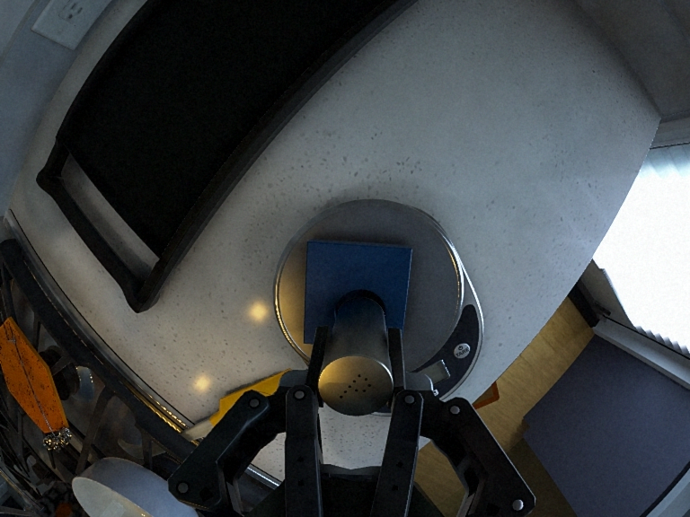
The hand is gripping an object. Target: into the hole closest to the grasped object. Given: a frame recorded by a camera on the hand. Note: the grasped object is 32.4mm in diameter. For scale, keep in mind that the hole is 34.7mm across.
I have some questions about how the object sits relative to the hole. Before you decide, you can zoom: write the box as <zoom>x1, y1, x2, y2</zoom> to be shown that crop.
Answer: <zoom>270, 230, 450, 410</zoom>
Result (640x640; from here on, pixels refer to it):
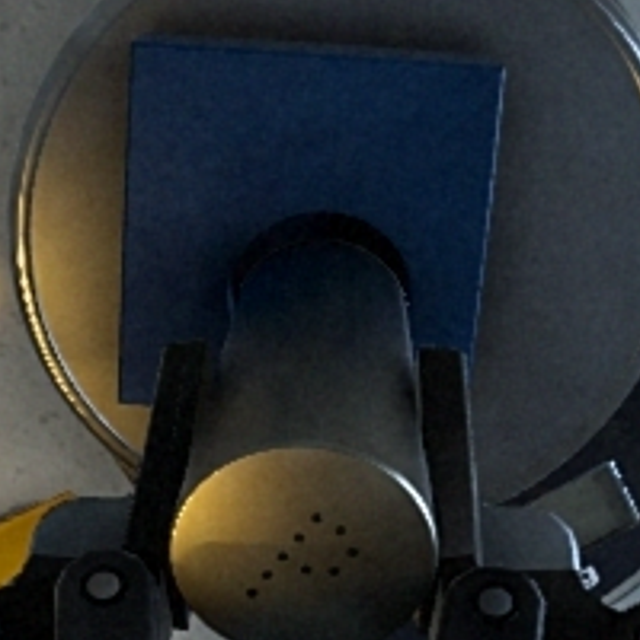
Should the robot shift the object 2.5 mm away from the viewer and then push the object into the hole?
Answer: No. That move goes the wrong way. Swing the object's back end 3 degrees to the right, pivoting on its leading end. Shift the object 2.5 mm toward the viewer. Then push it straight in.
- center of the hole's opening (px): (320, 300)
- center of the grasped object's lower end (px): (320, 320)
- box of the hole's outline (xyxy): [228, 211, 411, 383]
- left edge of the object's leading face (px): (234, 327)
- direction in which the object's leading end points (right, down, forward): [0.07, -0.16, 0.98]
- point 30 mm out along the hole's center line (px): (326, 360)
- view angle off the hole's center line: 19 degrees
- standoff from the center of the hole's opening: 4.5 mm
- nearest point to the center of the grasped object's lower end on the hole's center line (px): (321, 307)
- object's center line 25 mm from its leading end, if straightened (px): (325, 373)
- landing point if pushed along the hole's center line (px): (320, 312)
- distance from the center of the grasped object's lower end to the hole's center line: 2.6 mm
